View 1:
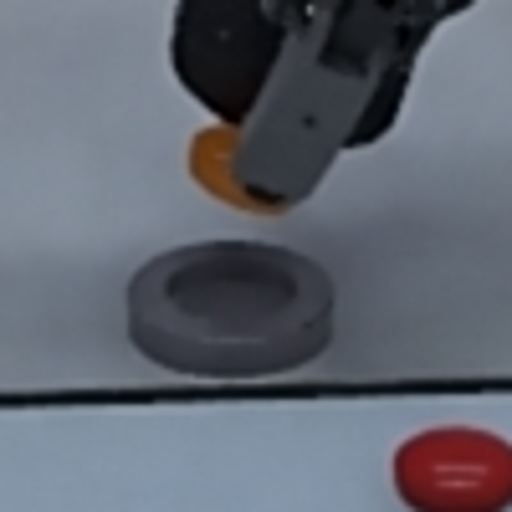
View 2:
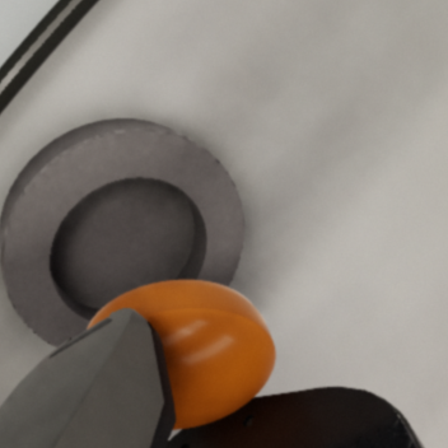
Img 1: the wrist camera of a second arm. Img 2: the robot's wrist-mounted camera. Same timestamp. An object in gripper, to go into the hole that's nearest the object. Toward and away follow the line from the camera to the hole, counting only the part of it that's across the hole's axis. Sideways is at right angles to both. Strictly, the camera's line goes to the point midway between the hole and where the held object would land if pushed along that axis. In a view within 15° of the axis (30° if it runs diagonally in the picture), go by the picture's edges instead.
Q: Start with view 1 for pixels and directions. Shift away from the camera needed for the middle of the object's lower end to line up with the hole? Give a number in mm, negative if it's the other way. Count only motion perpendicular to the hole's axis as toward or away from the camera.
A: 0
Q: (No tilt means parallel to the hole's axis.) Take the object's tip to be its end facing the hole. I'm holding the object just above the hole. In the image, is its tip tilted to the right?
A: No
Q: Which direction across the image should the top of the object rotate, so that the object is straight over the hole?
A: Left
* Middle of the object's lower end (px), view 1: (241, 183)
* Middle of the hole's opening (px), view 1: (231, 288)
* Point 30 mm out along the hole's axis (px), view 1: (232, 177)
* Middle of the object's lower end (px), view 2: (173, 343)
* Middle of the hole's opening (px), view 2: (131, 256)
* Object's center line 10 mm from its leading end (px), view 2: (180, 396)
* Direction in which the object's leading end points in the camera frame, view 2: [-0.01, -0.57, 0.82]
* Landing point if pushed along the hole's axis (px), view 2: (123, 264)
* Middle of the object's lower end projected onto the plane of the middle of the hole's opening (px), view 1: (240, 288)
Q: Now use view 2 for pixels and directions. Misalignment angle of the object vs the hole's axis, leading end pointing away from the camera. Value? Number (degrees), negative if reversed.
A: -6
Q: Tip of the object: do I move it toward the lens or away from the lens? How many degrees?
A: Away from the lens, 6°
